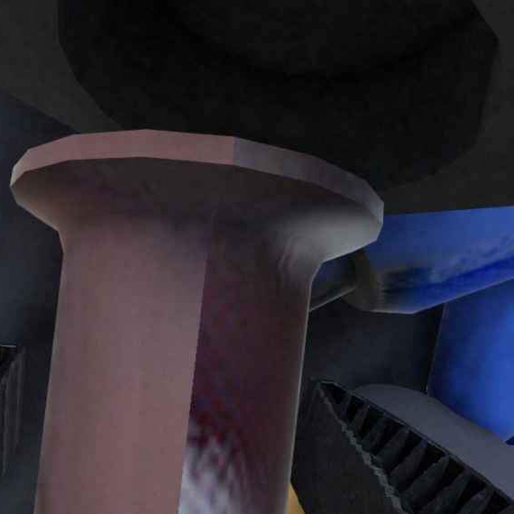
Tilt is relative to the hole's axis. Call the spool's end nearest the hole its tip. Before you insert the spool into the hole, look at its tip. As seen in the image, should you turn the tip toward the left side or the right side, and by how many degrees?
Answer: The right side, 11 degrees

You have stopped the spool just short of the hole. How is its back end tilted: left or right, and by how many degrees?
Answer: Right, 11°

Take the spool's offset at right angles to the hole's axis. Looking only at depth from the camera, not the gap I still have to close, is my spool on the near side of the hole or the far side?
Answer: It's on the far side.

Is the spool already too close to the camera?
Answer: No

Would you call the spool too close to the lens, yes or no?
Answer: No

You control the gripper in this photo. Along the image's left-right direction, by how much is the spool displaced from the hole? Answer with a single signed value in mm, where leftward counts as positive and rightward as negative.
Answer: +5.0 mm

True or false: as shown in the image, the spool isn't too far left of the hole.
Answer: False
